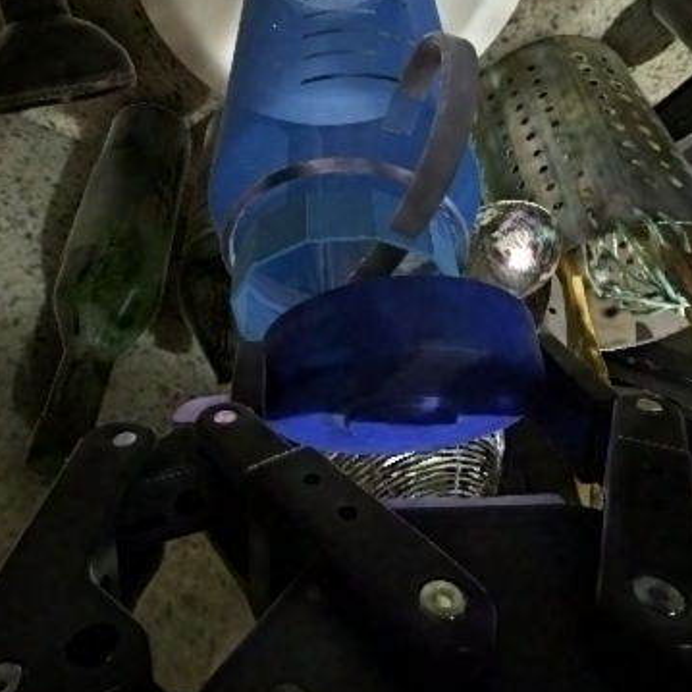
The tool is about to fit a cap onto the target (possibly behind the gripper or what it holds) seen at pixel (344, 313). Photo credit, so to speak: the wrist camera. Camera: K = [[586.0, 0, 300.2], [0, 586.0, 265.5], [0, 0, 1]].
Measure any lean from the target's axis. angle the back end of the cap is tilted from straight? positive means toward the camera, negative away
-5°
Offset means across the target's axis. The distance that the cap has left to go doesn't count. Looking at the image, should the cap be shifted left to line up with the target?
Yes
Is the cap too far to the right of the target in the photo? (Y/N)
Y
